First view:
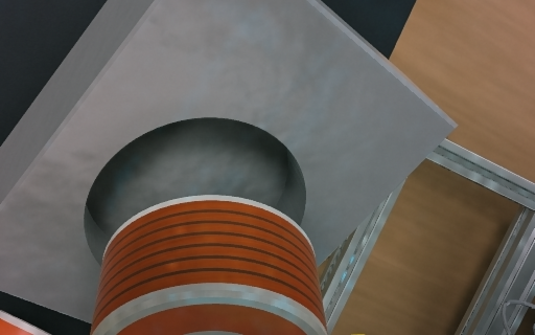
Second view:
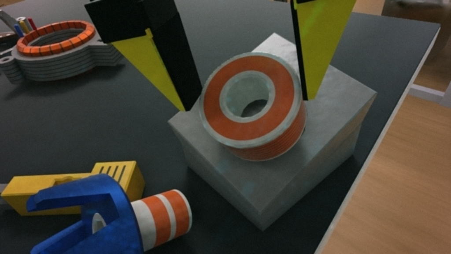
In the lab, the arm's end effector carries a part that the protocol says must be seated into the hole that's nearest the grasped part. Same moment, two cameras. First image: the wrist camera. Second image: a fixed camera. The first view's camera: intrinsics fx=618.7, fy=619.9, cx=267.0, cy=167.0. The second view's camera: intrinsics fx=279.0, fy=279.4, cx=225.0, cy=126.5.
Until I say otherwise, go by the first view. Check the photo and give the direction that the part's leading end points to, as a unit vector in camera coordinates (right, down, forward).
[-0.07, -0.66, 0.75]

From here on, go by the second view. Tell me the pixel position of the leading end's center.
(259, 117)

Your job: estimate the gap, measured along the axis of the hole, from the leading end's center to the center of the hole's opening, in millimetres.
8.9 mm

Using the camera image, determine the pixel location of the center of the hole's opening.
(260, 114)

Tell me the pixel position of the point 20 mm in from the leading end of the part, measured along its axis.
(248, 99)

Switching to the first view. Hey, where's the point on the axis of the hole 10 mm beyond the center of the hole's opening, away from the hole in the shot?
(208, 246)

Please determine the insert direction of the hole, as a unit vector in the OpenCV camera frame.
[-0.26, -0.54, 0.80]

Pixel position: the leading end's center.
(210, 268)

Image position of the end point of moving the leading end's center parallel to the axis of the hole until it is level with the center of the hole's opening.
(203, 241)

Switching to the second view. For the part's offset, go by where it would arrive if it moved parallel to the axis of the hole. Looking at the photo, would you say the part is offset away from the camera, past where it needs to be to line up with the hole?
No

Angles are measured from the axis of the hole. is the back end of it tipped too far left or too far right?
left

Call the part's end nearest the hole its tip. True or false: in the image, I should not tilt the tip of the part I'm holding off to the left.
False

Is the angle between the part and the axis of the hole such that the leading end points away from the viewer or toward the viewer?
Away

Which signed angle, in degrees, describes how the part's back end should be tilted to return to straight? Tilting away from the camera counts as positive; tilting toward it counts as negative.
+6°

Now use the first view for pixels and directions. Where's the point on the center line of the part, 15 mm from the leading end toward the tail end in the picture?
(210, 329)

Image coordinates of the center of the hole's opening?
(199, 216)

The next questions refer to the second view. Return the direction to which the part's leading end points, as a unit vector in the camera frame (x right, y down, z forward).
[0.35, 0.36, 0.87]

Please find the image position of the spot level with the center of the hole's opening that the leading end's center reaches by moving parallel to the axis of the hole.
(260, 126)

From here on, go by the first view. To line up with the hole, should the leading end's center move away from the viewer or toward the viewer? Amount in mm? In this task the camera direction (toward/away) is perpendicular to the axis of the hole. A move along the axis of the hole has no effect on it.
Toward, 7.1 mm

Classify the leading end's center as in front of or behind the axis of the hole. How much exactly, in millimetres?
Behind, 7.1 mm
